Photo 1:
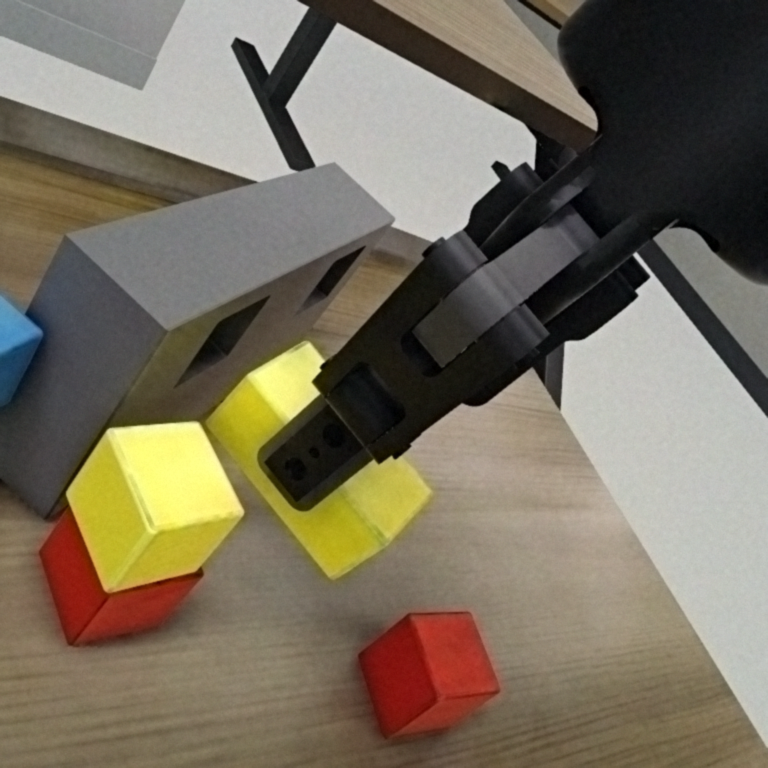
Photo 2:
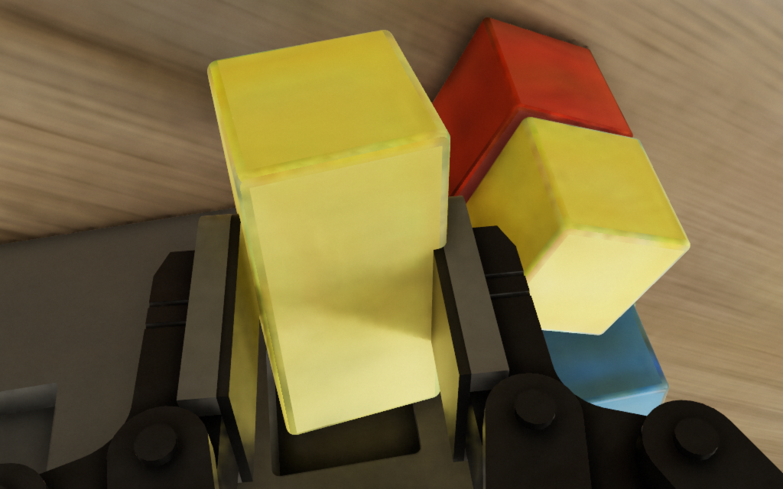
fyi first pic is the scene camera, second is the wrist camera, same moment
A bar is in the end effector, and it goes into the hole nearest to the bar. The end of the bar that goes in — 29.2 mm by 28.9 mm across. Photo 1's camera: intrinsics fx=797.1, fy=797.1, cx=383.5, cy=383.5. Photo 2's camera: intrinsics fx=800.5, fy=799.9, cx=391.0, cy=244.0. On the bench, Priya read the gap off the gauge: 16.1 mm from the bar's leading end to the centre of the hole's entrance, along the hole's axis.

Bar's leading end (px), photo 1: [255, 379]
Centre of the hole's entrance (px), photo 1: [223, 340]
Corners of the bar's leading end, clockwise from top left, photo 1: [246, 373], [308, 337], [263, 385], [202, 422]
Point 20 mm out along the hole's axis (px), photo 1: [270, 385]
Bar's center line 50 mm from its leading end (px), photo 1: [361, 508]
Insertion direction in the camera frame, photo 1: [-0.73, -0.68, 0.04]
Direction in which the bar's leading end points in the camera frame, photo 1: [-0.64, -0.77, 0.04]
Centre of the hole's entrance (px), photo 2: [339, 397]
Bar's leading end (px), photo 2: [347, 358]
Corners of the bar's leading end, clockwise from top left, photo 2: [259, 321], [396, 287], [442, 398], [289, 440]
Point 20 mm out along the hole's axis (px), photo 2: [326, 349]
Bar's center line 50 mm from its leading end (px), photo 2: [327, 157]
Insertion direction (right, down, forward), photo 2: [0.07, 0.61, 0.79]
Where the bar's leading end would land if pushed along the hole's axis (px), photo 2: [356, 396]
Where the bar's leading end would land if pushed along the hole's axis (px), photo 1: [217, 343]

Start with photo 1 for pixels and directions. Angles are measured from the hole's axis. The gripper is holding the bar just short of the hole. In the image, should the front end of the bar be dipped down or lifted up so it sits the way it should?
down

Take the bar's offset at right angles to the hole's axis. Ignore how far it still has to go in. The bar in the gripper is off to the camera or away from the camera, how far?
To the camera, 3 mm.

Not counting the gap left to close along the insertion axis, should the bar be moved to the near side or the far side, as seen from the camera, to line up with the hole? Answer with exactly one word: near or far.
far

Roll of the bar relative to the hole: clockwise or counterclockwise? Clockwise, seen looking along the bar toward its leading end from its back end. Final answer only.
Counterclockwise

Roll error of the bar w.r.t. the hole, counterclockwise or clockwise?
Counterclockwise

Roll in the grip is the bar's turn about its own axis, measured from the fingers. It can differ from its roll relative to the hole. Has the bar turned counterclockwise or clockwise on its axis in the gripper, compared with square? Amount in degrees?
Counterclockwise, 12°

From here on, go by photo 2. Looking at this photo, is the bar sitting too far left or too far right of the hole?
It's sitting too far right.

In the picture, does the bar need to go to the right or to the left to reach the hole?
It needs to go to the left.

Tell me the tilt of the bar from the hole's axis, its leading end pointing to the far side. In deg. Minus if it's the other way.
-6

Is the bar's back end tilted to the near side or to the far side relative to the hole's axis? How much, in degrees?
Far side, 6°
